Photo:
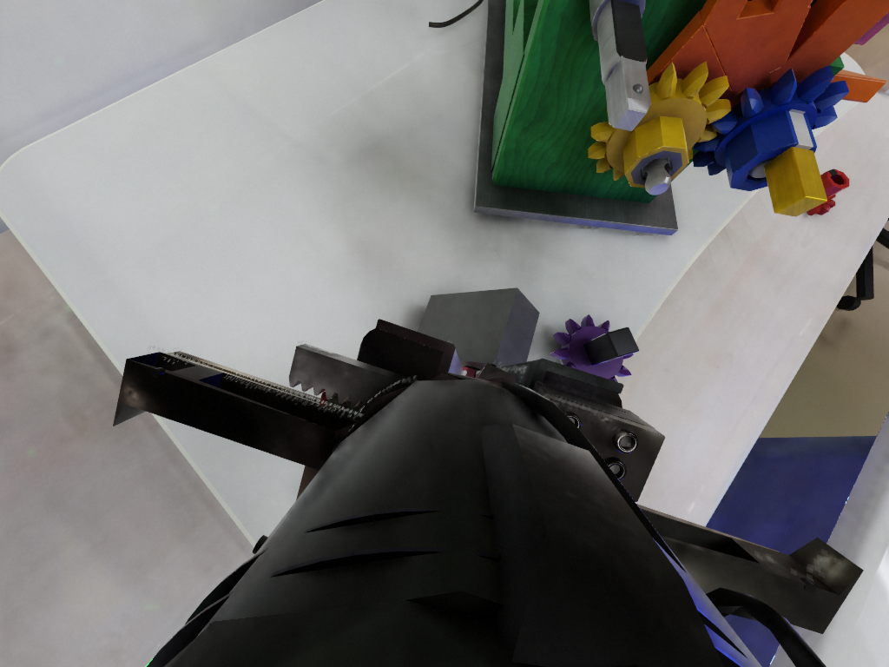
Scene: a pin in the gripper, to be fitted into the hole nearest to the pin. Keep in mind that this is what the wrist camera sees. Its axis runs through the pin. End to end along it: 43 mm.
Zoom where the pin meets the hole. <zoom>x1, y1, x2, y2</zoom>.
<zoom>400, 310, 500, 410</zoom>
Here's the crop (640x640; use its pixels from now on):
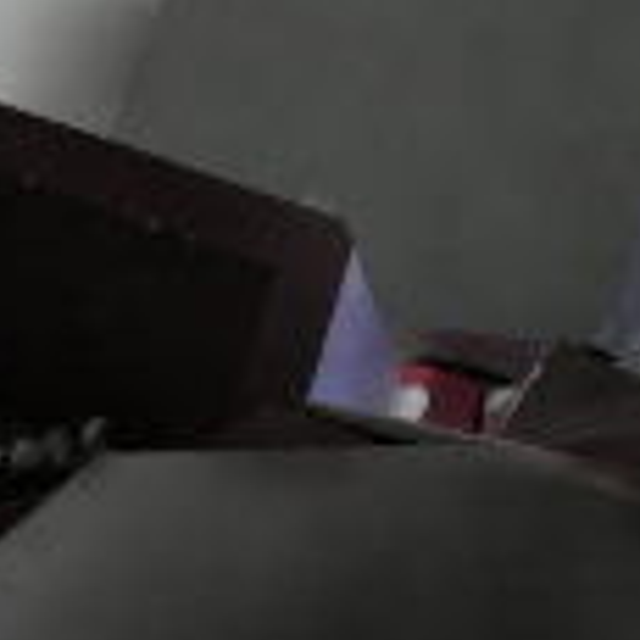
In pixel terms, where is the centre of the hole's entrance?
[483, 384]
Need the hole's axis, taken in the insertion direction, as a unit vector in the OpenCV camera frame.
[0.33, -0.90, 0.29]
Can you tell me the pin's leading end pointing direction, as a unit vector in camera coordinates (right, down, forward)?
[0.31, -0.92, 0.24]
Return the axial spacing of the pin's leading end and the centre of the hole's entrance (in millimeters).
2 mm
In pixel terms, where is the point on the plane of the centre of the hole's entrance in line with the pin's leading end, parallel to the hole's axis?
[457, 360]
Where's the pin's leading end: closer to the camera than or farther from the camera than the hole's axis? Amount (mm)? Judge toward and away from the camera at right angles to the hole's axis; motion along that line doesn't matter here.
Hard to tell from this view: probably between 8 mm closer and 3 mm farther. A closer look or another angle would help.
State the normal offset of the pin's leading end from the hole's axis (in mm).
7 mm
